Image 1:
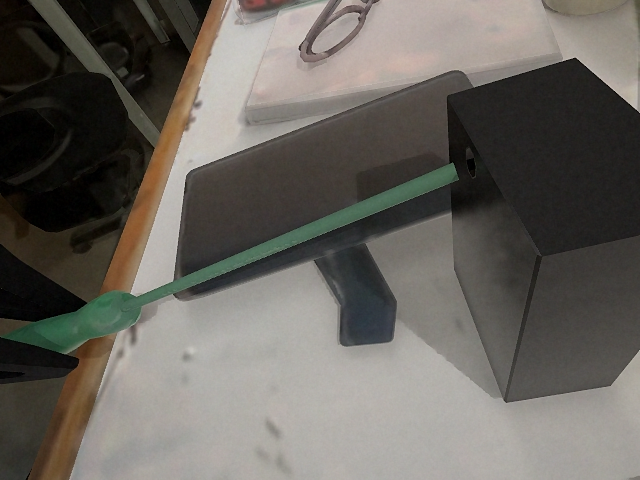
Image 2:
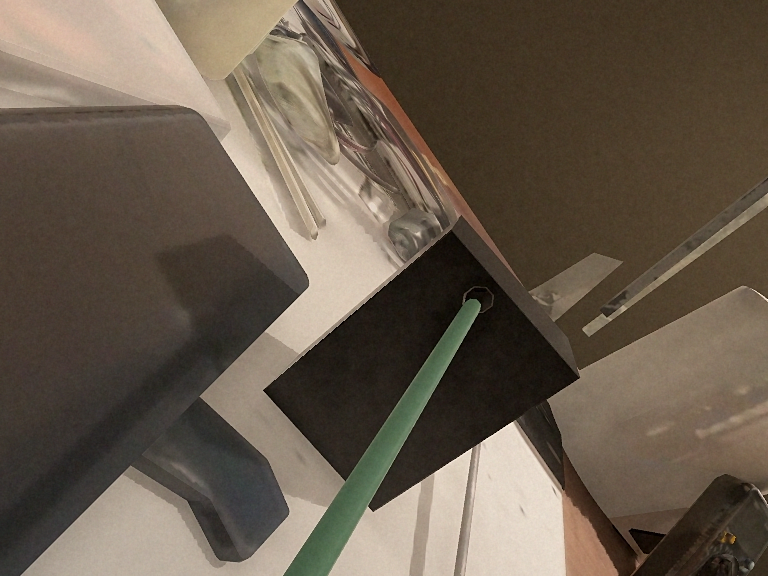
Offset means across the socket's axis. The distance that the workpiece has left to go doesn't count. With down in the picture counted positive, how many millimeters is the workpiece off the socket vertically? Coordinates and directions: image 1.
1 mm
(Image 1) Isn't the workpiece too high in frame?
No
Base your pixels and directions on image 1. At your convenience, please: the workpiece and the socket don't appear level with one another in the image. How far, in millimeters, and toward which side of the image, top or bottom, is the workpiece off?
Toward the bottom, 1 mm
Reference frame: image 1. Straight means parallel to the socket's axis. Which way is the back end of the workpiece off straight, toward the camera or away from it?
Away from the camera, by 9°.
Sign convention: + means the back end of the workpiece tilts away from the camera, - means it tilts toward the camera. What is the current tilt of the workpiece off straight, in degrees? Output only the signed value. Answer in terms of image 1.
+9
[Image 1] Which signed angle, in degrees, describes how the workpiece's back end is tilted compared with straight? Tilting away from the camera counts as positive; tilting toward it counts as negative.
+9°
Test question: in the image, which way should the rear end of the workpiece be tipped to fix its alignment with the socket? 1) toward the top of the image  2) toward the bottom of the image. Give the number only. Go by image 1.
1
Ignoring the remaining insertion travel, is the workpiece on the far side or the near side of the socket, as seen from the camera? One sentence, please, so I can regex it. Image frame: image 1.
It is on the far side.
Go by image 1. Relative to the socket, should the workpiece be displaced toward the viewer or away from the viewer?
Toward the viewer
